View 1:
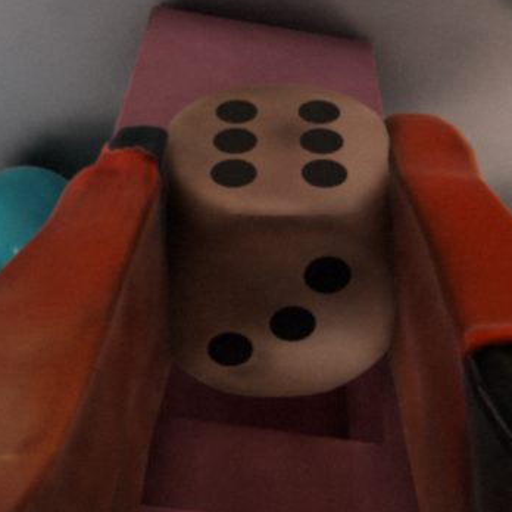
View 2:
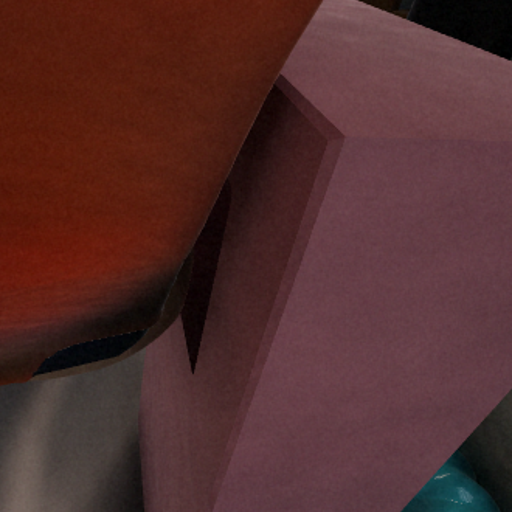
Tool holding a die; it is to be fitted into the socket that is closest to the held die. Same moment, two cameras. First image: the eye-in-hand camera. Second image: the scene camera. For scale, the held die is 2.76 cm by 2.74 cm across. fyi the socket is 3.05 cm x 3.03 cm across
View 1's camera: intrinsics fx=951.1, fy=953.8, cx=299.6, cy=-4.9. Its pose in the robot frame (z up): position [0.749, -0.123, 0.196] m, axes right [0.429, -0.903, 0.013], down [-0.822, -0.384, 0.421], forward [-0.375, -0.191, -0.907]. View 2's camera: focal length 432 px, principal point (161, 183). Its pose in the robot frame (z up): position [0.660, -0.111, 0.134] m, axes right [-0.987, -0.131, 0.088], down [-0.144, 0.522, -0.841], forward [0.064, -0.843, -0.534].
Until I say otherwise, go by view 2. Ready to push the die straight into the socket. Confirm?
Not yet. Tilt the die's back end 4° up in the image and 9° farther from the camera, pivoting on its leading end. Then push it straight in.
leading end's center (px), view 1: (274, 315)
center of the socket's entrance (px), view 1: (267, 336)
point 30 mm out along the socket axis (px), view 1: (310, 156)
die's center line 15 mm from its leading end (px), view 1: (276, 228)
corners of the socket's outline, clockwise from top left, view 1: (169, 247), (368, 276), (385, 445), (140, 412)
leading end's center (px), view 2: (159, 216)
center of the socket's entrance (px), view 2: (187, 218)
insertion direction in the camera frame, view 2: [0.99, 0.01, 0.15]
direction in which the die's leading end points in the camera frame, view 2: [0.95, -0.05, 0.30]
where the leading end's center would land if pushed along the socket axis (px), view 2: (187, 216)
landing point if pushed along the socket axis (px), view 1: (269, 338)
